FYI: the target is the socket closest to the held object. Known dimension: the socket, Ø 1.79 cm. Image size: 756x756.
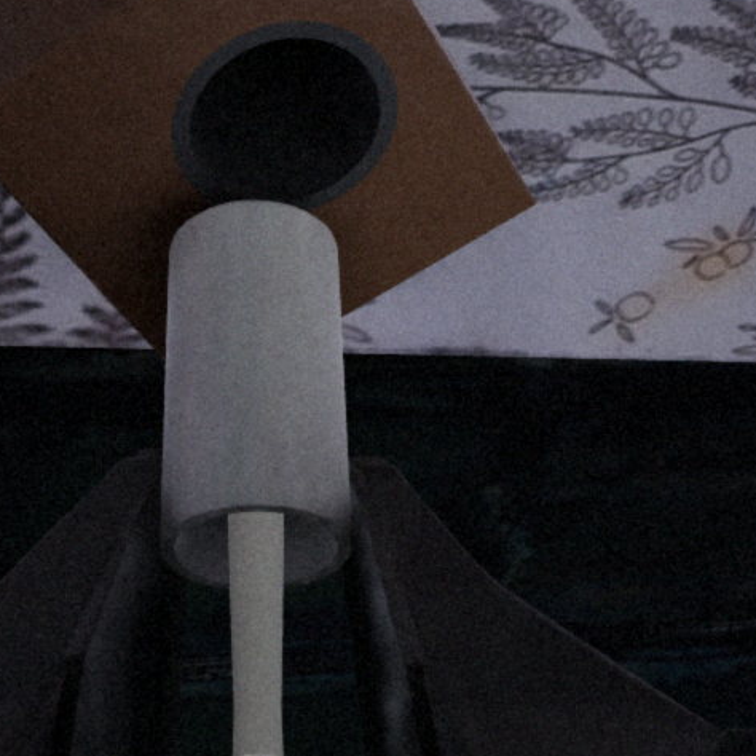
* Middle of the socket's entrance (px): x=285, y=122
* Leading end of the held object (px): x=253, y=247
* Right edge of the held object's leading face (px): x=336, y=235
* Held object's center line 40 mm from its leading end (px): x=256, y=665
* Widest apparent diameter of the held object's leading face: 167 px
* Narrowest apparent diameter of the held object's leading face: 100 px
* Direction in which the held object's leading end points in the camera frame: [-0.01, -0.79, 0.62]
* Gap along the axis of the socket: 6 mm
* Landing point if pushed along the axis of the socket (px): x=241, y=209
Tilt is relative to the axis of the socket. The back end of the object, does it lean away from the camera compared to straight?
Yes
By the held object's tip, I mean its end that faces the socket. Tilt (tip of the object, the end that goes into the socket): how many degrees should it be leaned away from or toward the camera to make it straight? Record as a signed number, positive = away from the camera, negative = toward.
12°
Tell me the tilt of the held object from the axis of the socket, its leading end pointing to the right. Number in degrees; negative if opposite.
14
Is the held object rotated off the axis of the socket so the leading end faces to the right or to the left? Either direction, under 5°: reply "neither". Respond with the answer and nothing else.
Right
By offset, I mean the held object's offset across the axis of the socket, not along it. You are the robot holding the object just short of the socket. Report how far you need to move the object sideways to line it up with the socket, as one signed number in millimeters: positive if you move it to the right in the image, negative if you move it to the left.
+7 mm
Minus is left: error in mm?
-7 mm
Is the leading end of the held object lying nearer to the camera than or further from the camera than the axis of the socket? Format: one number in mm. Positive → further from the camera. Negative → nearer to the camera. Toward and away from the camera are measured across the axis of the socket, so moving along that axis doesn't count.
8
